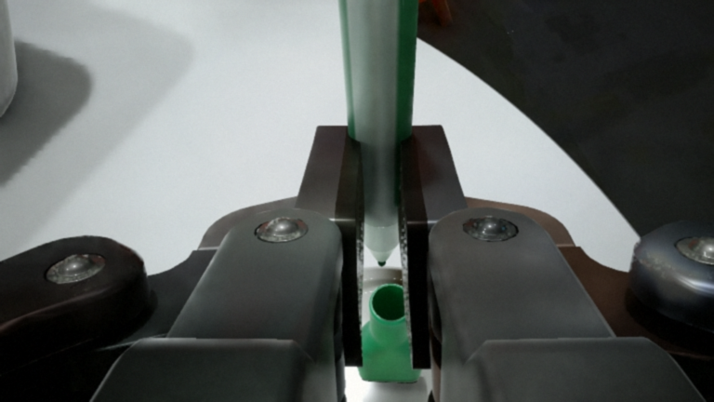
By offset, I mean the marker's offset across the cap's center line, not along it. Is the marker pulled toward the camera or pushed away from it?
pushed

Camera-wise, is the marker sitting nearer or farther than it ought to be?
farther

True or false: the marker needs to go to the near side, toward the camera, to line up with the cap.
True

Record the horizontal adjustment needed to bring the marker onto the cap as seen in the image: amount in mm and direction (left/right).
2.3 mm right

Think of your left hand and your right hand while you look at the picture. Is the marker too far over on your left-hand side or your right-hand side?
It's too far over on the left-hand side.
